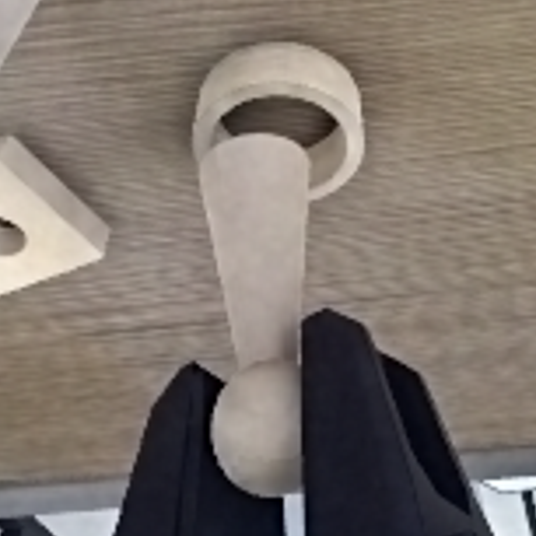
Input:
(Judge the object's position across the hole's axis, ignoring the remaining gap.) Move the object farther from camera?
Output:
Yes
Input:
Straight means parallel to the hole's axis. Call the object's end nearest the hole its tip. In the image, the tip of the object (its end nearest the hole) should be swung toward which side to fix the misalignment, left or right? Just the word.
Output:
right
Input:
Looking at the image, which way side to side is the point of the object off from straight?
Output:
Left
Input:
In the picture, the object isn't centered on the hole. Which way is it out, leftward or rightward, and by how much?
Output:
Leftward, 5 mm
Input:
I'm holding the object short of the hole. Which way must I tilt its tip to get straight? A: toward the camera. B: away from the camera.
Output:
B
